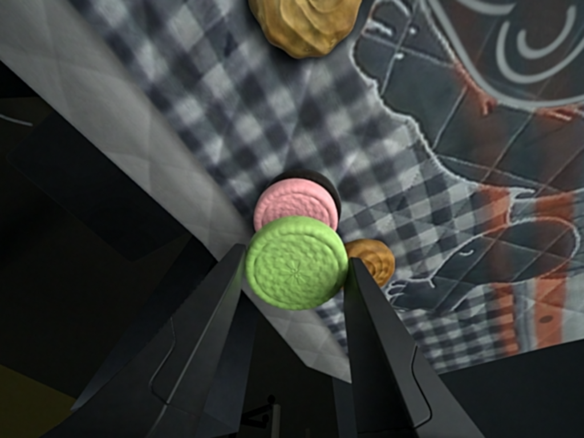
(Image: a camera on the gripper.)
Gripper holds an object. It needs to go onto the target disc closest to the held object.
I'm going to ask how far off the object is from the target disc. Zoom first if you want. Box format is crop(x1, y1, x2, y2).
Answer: crop(180, 140, 380, 340)
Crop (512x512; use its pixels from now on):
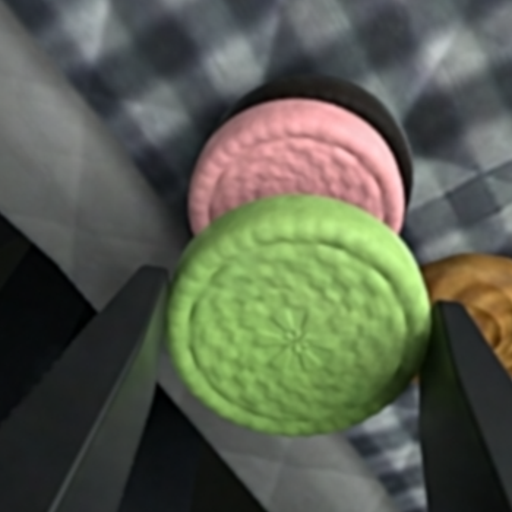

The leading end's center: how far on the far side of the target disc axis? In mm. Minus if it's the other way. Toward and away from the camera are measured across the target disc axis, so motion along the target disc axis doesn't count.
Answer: 8.2

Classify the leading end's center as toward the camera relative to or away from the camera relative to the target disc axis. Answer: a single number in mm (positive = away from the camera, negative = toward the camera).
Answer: 8.2

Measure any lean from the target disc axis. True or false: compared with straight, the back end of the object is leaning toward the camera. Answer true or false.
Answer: true

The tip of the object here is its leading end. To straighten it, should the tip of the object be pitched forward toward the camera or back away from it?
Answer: The tip should be pitched forward toward the camera.

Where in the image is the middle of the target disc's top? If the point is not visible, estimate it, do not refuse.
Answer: x=295, y=220

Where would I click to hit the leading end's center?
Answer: x=296, y=303

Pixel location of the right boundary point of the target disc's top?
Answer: x=402, y=221

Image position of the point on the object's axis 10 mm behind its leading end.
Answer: x=296, y=340

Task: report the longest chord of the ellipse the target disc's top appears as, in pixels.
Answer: 212

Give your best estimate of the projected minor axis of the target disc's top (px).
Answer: 180

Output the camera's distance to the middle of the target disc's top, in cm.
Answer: 10.6 cm

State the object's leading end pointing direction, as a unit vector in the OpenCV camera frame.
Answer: [0.02, -0.40, 0.91]

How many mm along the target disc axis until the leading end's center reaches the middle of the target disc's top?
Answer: 13.4 mm

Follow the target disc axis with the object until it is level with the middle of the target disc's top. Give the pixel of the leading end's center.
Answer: x=296, y=257

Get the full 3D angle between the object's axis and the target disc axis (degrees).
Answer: 6
